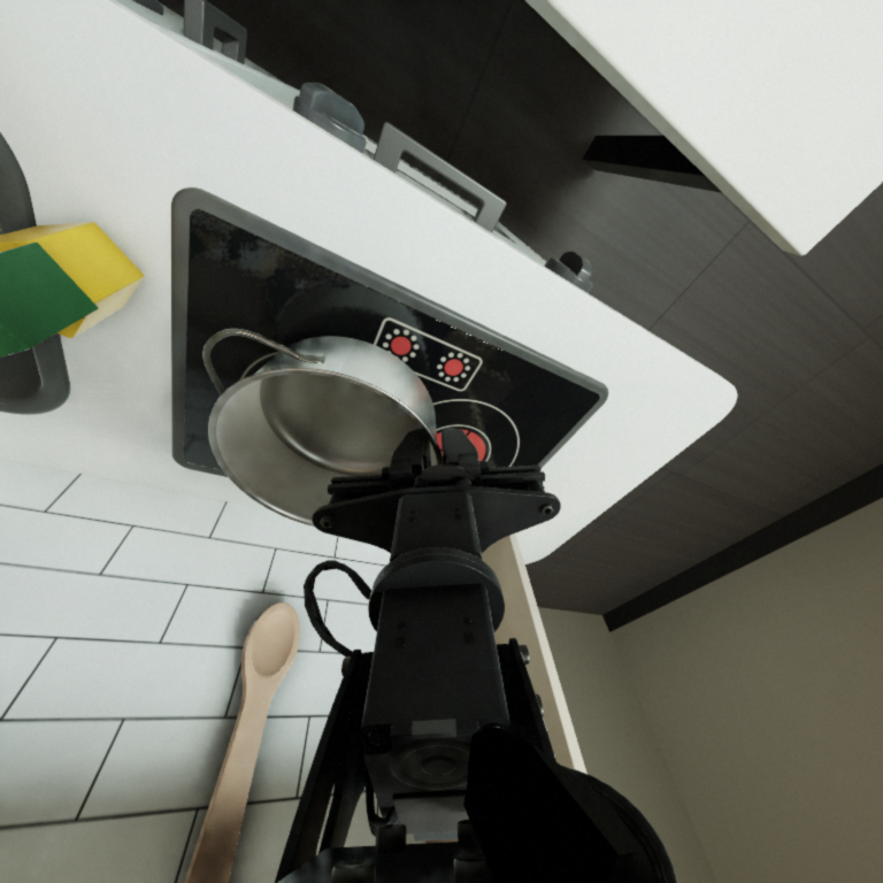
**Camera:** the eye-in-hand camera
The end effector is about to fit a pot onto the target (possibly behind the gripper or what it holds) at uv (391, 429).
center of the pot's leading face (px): [352, 410]
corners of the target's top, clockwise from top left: [189, 204], [603, 396], [479, 526], [182, 461]
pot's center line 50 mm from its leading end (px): [331, 466]
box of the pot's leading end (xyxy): [274, 340, 427, 462]
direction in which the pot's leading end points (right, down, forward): [0.03, -0.67, 0.74]
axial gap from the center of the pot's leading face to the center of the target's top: 13.7 mm
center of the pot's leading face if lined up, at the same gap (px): [391, 441]
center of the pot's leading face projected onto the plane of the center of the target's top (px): [354, 398]
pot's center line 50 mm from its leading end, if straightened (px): [343, 466]
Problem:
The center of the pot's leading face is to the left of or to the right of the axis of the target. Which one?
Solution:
left
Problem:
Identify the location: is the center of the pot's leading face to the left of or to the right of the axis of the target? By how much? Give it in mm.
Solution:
left, 27.4 mm
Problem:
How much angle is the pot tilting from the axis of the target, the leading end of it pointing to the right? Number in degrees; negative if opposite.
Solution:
7
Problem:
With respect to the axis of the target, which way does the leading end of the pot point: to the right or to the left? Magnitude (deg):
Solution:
right, 7°
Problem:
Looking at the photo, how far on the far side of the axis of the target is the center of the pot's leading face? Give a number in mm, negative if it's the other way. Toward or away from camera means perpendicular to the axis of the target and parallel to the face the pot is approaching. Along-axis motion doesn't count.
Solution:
-24.3
